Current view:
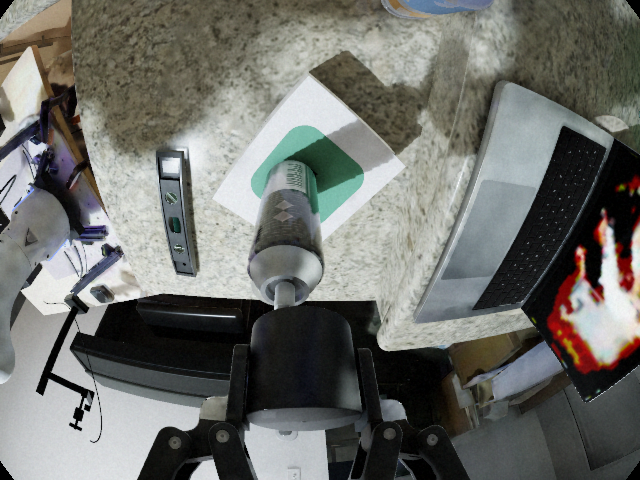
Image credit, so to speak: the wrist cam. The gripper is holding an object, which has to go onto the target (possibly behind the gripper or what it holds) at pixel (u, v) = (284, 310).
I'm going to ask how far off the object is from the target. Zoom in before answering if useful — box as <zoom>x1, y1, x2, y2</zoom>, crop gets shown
<zoom>240, 250, 400, 410</zoom>
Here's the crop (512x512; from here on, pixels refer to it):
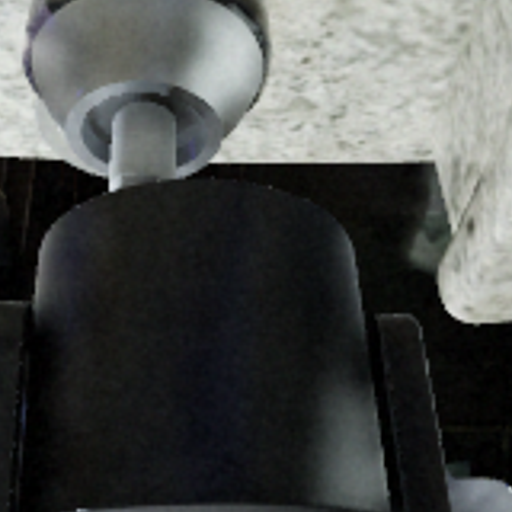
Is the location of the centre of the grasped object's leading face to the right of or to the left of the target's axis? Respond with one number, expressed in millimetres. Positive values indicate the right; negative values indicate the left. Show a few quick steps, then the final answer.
Leading end at [196, 270], target at [142, 195]
Gap along the axis ≈ 17.0 mm
Pushed straight on, it lands at [194, 188]
Its miss has a component of 52.5 px to the right
Scale that way ≈ 5.66 px/mm
Offset = 52.5 / 5.66 = 9.3 mm
=> 9.3
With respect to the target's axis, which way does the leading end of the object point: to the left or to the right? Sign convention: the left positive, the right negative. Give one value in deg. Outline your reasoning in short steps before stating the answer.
Leading end at [196, 270]
30 mm back along its center line: [201, 441]
If it were straight, that would be at [201, 441]
The difference has a component of 0.5 px to the left
At about 6.93 px/mm, that's 0.5 / 6.93 = 0.1 mm
Its back end leans asin(0.1 / 30) = 0° that way
=> 0
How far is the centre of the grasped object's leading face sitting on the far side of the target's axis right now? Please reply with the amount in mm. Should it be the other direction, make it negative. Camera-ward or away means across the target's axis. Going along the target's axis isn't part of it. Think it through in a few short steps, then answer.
Leading end at [196, 270], target at [142, 195]
Gap along the axis ≈ 17.0 mm
Pushed straight on, it lands at [194, 188]
Its miss has a component of 7.8 px nearer to the camera
Scale that way ≈ 3.3 px/mm
Offset = 7.8 / 3.3 = 2.4 mm
=> -2.4
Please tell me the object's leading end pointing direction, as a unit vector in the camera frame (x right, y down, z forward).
[-0.06, -0.63, 0.78]
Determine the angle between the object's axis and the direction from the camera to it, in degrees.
59°
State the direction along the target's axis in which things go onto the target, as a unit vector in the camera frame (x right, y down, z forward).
[-0.06, -0.63, 0.77]
